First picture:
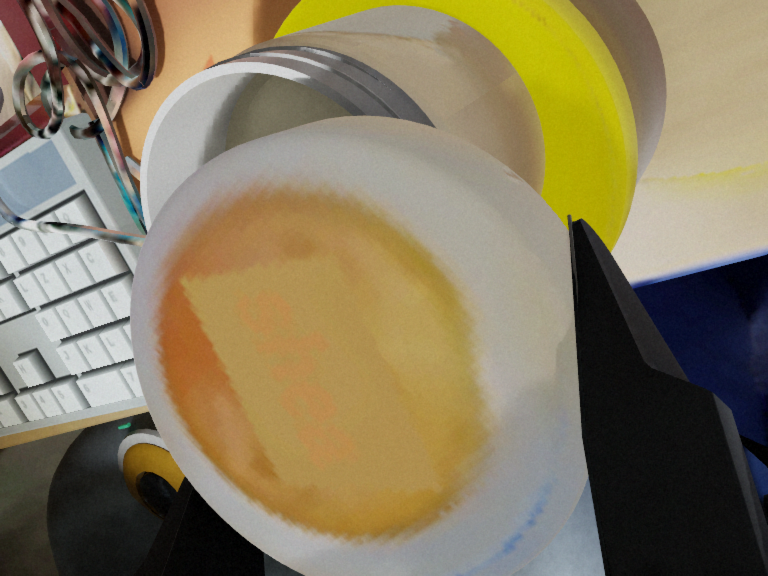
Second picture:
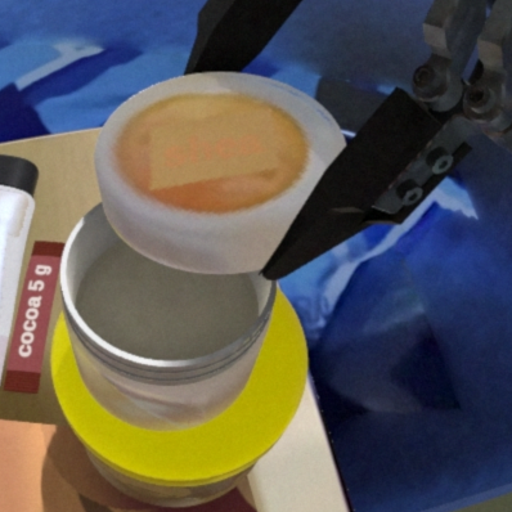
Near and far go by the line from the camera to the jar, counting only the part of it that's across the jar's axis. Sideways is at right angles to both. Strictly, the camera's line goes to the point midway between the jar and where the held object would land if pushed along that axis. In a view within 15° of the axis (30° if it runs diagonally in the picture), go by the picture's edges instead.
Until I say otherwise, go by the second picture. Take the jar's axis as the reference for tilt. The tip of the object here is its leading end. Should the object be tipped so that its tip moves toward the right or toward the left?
Its tip should move toward the left.

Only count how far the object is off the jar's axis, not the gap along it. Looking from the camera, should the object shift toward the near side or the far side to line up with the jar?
Near side

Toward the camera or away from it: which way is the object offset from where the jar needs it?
Away

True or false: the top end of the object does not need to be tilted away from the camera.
True

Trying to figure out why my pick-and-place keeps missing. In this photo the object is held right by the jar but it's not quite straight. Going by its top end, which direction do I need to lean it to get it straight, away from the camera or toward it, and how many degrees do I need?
Toward the camera, 5°

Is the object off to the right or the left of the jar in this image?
The right
